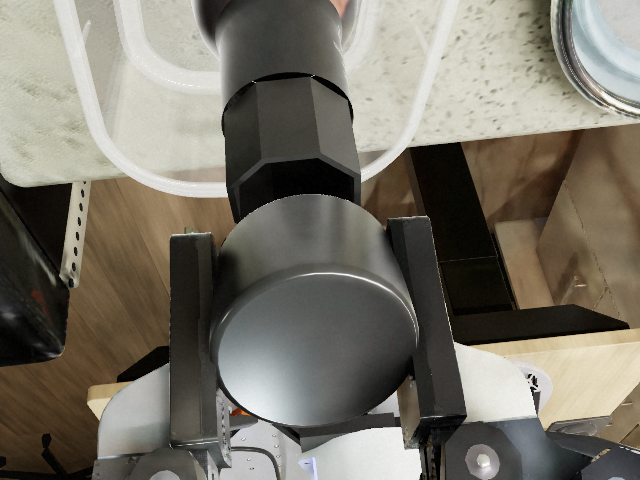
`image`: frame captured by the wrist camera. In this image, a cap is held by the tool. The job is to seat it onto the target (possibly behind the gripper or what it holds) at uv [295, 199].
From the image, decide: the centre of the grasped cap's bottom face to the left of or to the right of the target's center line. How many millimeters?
right, 0.4 mm
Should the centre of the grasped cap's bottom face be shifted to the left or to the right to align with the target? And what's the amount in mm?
left, 0.4 mm
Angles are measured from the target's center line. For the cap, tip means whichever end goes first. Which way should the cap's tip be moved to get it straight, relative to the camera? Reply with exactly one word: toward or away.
toward
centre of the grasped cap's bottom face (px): (305, 272)
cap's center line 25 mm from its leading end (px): (316, 358)
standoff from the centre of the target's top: 17.9 mm
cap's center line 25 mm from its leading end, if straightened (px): (319, 396)
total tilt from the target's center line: 25°
